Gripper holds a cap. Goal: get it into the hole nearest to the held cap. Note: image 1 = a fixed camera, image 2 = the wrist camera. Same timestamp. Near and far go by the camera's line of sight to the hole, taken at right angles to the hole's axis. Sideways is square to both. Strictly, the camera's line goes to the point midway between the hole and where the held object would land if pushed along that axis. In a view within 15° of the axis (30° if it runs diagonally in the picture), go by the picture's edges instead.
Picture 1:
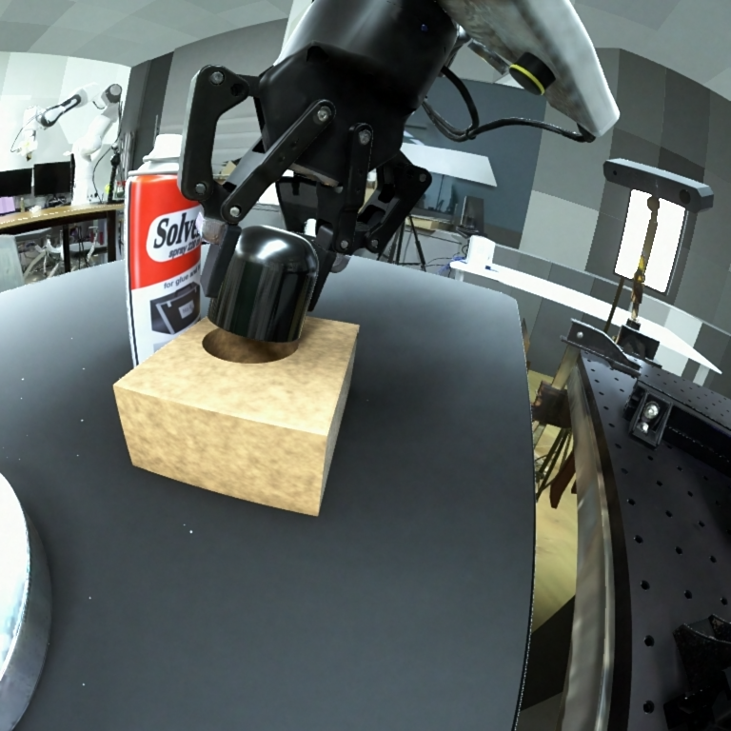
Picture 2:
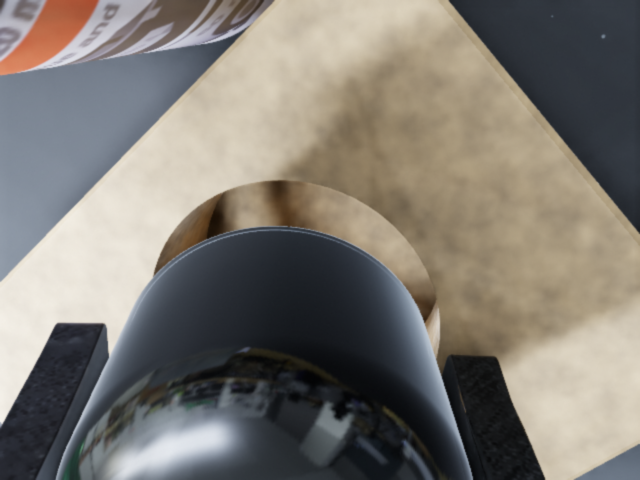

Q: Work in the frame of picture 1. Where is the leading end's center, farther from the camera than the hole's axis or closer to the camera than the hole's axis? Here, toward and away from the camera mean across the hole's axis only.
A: closer
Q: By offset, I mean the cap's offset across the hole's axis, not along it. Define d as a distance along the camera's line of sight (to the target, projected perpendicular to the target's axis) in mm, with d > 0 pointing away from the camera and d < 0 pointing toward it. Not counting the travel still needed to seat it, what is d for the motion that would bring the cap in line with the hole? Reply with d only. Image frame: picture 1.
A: 2.7
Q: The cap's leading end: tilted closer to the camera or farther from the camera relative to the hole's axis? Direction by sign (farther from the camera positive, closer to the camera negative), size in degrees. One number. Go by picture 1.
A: -4
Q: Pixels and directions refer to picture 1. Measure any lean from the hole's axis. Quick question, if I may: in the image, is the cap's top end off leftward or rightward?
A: It is off 11° rightward.
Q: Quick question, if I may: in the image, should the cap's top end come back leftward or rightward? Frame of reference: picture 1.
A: It should come back 11° leftward.
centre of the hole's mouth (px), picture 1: (250,341)
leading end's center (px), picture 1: (253,323)
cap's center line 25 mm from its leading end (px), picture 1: (265,279)
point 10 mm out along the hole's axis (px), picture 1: (250,324)
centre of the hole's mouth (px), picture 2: (289,324)
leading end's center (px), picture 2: (276,370)
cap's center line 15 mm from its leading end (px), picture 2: (273,423)
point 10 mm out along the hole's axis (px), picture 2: (276,349)
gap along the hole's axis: 11.5 mm
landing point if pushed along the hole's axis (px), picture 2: (291,339)
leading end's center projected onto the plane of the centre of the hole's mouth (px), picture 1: (253,343)
